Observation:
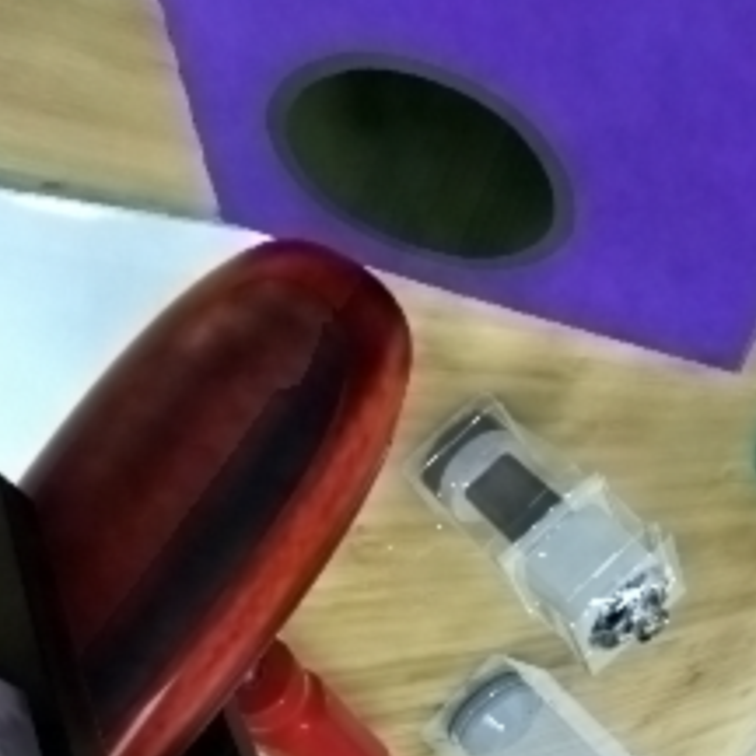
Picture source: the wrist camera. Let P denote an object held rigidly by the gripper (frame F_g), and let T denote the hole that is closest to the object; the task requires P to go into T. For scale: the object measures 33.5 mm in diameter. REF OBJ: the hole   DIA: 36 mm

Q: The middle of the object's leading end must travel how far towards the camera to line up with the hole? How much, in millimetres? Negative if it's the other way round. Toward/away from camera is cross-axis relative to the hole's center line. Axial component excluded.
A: 6.1
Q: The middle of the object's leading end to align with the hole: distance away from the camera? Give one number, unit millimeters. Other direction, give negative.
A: -6.1
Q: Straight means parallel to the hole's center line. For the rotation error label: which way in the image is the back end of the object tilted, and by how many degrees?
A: Left, 9°
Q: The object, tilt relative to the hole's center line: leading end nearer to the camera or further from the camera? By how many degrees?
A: nearer, 3°
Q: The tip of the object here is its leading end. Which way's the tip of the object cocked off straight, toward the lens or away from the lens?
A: Toward
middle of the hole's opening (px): [417, 171]
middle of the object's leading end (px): [349, 278]
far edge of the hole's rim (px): [386, 236]
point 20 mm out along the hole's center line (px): [357, 302]
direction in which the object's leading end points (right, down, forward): [0.53, -0.67, 0.52]
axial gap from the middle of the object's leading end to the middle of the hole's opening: 14.5 mm
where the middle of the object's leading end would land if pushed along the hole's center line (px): [392, 188]
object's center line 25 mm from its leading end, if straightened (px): [265, 454]
